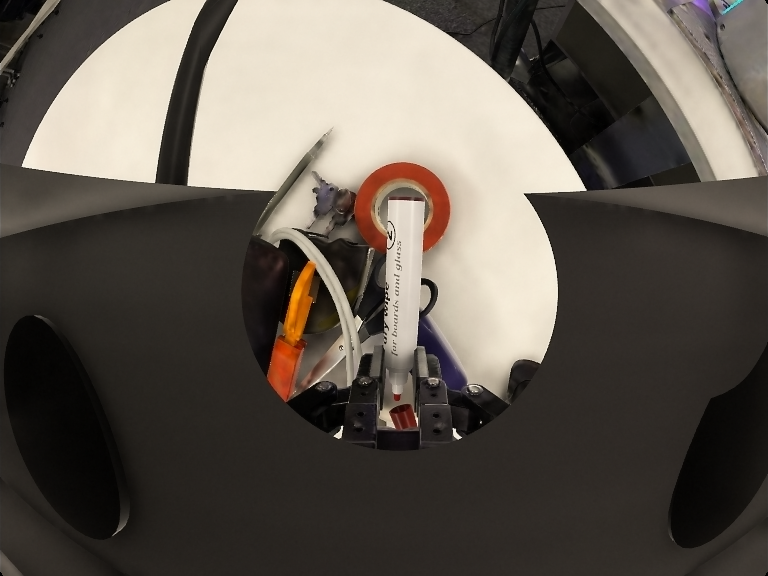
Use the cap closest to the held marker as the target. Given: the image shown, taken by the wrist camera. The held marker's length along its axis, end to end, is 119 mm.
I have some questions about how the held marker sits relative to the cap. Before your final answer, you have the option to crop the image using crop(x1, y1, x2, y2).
crop(340, 340, 440, 440)
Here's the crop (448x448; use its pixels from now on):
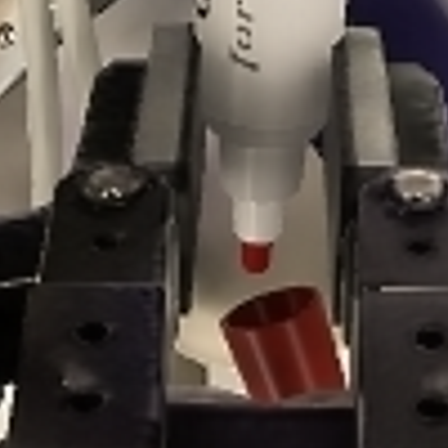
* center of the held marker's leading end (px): [255, 270]
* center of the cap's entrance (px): [270, 307]
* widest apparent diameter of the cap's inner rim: 90 px
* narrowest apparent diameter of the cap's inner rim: 28 px
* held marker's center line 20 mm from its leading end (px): [262, 143]
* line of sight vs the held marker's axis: 57 deg
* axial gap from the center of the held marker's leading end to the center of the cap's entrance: 6 mm
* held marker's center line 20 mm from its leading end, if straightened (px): [209, 137]
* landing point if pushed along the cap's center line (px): [269, 312]
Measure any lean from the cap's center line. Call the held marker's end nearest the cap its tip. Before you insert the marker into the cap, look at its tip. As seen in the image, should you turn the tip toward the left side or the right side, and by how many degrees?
The right side, 18 degrees
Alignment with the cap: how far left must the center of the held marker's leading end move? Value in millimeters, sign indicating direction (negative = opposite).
0
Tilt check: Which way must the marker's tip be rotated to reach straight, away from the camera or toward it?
The tip must be rotated 18° toward the camera.
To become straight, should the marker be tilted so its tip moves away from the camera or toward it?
It should be tilted so its tip moves toward the camera.
